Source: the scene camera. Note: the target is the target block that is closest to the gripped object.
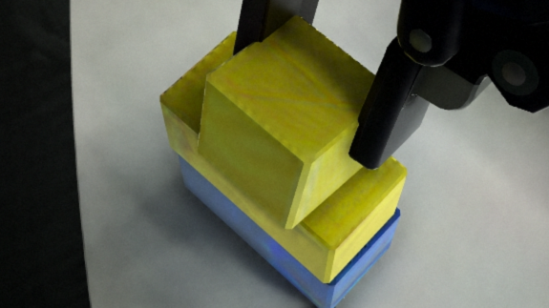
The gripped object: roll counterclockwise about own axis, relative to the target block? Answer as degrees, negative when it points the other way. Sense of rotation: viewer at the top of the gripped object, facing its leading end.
0
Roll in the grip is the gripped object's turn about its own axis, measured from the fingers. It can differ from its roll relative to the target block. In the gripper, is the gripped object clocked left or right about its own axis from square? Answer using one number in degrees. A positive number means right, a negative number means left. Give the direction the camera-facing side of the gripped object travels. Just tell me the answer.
-2
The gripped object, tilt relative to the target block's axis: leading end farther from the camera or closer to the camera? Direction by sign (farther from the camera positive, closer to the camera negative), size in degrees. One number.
-11
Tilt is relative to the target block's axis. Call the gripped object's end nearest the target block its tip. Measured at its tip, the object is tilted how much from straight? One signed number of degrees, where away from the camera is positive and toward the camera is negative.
-11°
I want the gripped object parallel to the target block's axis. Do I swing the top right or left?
left
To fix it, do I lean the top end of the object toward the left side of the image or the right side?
Left side
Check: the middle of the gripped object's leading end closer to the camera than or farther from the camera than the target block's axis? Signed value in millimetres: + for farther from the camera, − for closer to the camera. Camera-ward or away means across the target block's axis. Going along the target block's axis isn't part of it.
-9
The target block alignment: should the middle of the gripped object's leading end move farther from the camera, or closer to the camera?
farther
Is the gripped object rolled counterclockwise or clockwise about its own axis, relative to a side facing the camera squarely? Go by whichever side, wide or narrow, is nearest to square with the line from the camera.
clockwise
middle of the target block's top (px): (281, 132)
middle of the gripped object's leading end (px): (282, 156)
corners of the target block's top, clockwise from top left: (155, 96), (236, 26), (412, 170), (332, 252)
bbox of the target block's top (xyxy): [155, 26, 412, 252]
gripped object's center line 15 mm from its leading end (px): (293, 117)
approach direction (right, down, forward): [-0.03, 0.44, 0.90]
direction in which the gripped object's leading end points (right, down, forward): [-0.17, 0.59, 0.79]
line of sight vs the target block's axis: 26 deg
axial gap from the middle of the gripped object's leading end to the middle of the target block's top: 6 mm
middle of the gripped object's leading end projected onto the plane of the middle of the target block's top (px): (282, 166)
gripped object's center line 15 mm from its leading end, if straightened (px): (283, 127)
